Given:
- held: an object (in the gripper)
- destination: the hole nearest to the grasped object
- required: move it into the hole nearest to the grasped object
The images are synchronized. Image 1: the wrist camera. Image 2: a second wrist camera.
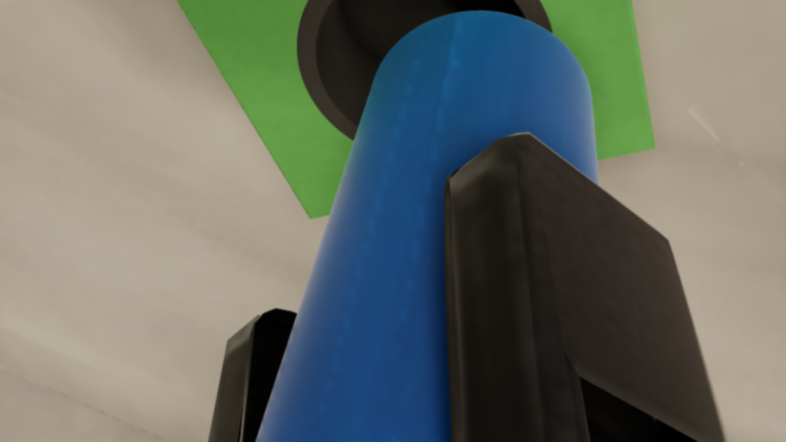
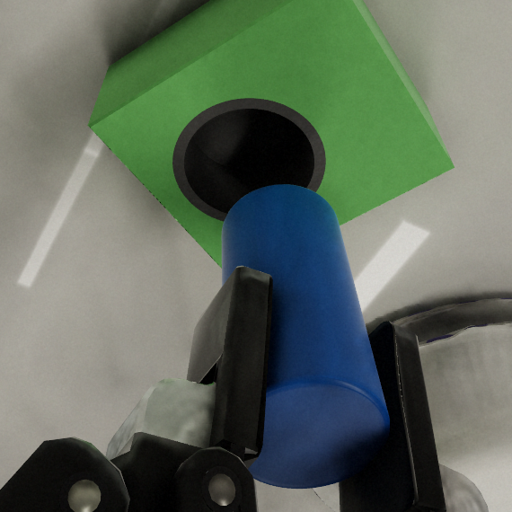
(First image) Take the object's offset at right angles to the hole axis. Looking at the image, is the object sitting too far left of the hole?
No
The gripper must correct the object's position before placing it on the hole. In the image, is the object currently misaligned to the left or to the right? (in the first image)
To the right
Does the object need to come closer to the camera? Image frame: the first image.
No.
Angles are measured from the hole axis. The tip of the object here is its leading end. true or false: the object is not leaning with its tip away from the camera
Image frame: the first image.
false
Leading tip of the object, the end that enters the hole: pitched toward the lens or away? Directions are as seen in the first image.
Away
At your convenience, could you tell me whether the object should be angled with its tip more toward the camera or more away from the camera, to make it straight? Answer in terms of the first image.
Toward
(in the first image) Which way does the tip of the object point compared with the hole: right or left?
Right
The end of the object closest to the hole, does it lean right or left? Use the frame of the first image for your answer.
It leans right.
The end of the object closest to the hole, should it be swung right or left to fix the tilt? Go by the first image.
It should be swung left.
